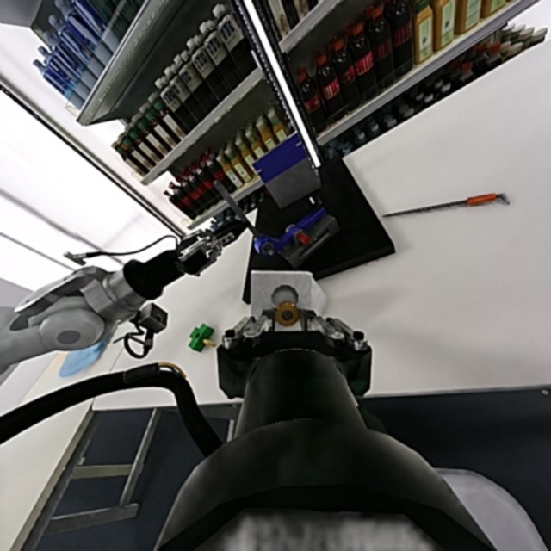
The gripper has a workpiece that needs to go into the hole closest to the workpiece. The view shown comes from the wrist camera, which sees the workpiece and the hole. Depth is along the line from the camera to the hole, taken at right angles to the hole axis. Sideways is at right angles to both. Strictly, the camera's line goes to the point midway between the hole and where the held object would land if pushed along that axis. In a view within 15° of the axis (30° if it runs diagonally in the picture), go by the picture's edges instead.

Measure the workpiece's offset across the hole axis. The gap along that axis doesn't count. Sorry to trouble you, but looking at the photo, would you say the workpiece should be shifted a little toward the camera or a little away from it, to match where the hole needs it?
toward

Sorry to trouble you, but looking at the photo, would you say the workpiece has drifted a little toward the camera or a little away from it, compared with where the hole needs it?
away
